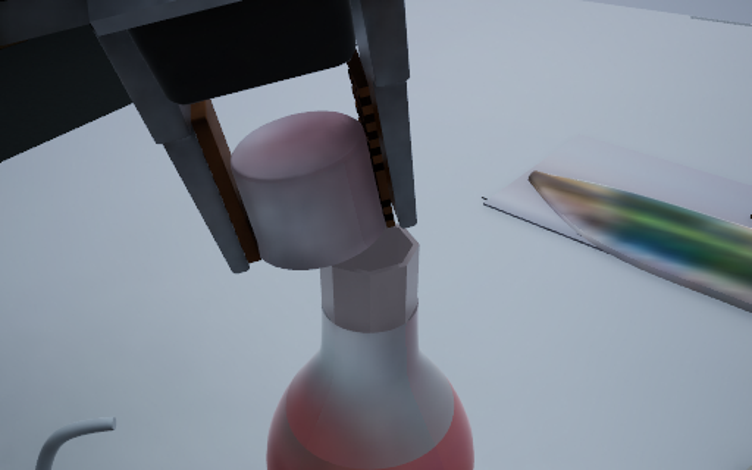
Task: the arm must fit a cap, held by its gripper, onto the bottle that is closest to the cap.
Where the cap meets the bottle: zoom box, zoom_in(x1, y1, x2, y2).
zoom_in(150, 80, 530, 460)
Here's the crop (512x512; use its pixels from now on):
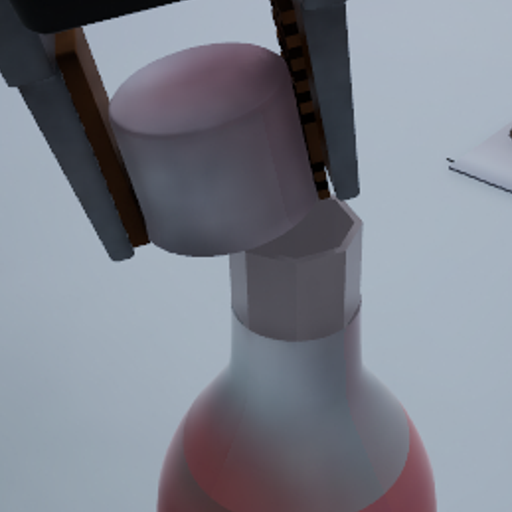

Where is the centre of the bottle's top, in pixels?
(295, 223)

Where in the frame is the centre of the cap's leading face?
(229, 197)

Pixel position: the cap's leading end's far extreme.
(230, 149)

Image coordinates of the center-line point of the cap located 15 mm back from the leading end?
(208, 123)

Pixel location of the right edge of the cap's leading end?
(320, 180)

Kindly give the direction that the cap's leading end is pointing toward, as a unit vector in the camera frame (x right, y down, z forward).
[0.19, 0.79, 0.58]

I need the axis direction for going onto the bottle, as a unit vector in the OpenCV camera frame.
[0.00, 0.83, 0.56]

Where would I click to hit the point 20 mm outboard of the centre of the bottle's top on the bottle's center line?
(294, 125)

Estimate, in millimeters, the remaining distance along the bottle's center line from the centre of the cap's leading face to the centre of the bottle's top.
8 mm

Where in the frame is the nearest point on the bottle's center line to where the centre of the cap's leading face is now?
(294, 184)

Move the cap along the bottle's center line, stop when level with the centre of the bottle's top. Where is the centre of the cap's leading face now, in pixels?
(231, 237)

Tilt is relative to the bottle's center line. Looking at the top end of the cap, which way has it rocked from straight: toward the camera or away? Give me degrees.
Toward the camera, 1.7°

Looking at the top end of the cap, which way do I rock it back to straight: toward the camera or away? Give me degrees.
Away from the camera, 1.7°

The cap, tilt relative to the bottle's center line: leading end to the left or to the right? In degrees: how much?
10.6° right

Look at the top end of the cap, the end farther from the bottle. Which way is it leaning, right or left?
Left

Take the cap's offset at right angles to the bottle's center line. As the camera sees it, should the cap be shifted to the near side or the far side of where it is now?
the far side

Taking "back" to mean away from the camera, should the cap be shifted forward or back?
back

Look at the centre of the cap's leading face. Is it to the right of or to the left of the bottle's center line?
Left

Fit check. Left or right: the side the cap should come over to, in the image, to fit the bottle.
Right

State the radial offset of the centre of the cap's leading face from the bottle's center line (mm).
12
